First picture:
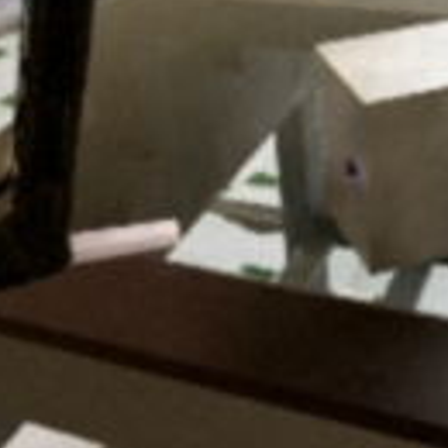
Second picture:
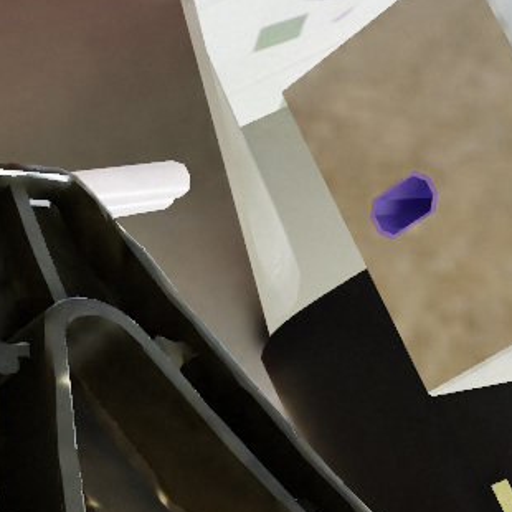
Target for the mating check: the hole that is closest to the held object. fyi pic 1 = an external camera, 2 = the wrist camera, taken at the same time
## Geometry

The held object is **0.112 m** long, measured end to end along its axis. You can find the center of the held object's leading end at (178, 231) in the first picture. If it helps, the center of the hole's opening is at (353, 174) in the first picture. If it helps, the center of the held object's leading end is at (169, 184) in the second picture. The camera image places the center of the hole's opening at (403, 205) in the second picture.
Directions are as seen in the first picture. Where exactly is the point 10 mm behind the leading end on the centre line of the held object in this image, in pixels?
(118, 241)

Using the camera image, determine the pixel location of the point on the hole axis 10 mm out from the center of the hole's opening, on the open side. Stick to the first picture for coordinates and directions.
(299, 186)

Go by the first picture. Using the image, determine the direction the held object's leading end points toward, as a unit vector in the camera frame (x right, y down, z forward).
[0.95, -0.14, 0.28]

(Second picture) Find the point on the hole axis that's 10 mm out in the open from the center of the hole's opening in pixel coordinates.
(342, 208)

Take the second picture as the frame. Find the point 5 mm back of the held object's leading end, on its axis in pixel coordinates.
(131, 190)

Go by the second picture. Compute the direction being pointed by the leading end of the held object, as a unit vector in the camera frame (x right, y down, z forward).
[0.70, -0.09, 0.71]

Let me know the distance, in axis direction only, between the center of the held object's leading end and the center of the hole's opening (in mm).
32 mm

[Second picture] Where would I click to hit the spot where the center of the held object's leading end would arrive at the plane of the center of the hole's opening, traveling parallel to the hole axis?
(385, 178)

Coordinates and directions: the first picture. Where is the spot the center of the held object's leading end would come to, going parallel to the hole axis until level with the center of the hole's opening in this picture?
(354, 190)

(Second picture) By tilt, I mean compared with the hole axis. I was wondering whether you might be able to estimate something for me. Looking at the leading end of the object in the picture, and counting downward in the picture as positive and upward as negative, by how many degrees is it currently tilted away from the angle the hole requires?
-4°

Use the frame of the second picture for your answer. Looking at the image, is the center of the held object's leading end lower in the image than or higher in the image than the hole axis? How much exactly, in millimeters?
Higher, 3 mm

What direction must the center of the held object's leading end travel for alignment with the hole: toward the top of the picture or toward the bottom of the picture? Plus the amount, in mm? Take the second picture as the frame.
Down, 3 mm

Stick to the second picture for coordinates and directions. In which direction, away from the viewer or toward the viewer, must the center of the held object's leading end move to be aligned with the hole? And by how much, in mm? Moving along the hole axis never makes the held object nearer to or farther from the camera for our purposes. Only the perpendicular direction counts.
Toward, 2 mm

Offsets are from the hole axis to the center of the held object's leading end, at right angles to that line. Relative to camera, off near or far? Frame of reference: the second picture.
Far

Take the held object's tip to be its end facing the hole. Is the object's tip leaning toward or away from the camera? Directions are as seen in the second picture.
It's leaning away from the camera.

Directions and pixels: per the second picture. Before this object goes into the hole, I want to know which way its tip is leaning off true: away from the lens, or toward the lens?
Away from the lens

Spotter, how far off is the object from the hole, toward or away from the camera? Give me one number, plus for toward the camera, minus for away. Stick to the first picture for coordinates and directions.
-2 mm

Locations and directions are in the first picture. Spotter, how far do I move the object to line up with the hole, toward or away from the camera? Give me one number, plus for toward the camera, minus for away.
+2 mm

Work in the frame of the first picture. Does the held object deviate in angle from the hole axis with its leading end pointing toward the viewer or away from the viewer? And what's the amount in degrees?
Away, 3°

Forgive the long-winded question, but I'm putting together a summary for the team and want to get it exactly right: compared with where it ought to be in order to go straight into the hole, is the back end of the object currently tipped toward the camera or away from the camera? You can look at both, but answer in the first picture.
Toward
